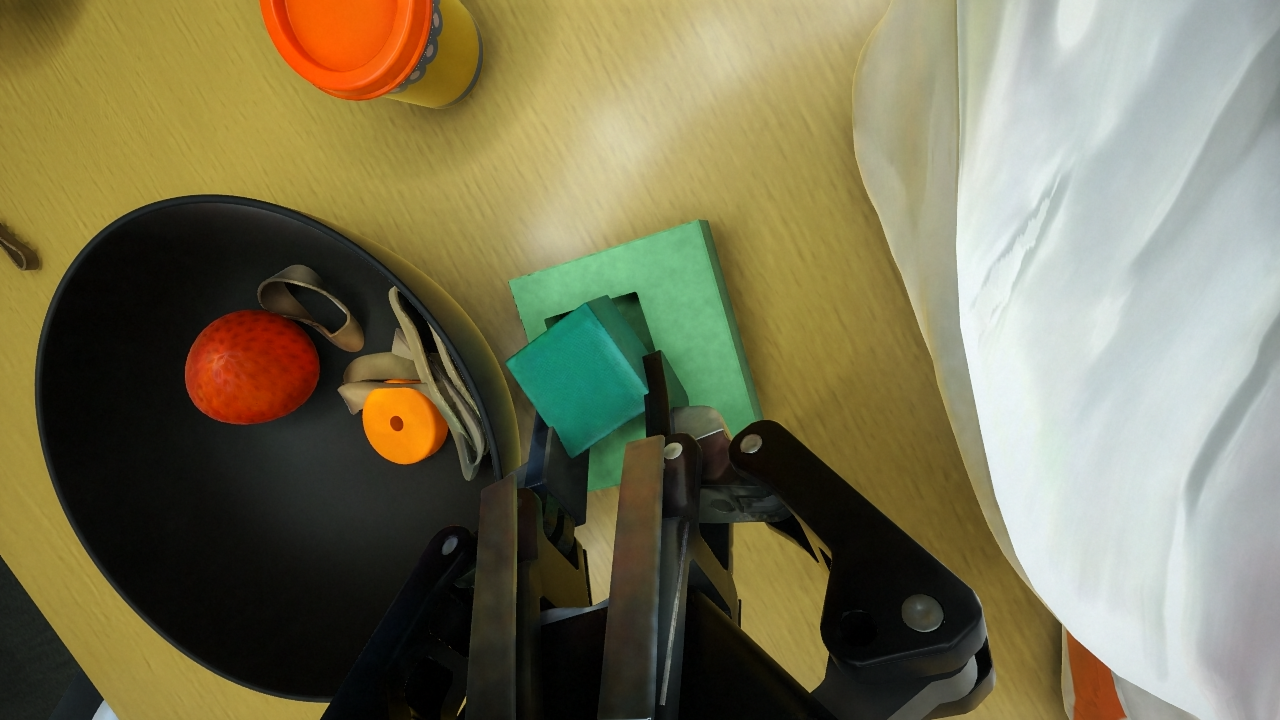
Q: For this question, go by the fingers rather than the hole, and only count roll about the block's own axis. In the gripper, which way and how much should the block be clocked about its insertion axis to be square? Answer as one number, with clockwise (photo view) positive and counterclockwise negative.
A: 12°
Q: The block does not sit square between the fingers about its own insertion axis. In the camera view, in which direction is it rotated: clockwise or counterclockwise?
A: Counterclockwise
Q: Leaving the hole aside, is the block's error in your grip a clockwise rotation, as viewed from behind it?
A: No
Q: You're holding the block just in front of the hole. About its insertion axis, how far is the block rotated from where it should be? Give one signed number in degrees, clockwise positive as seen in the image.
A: -18°
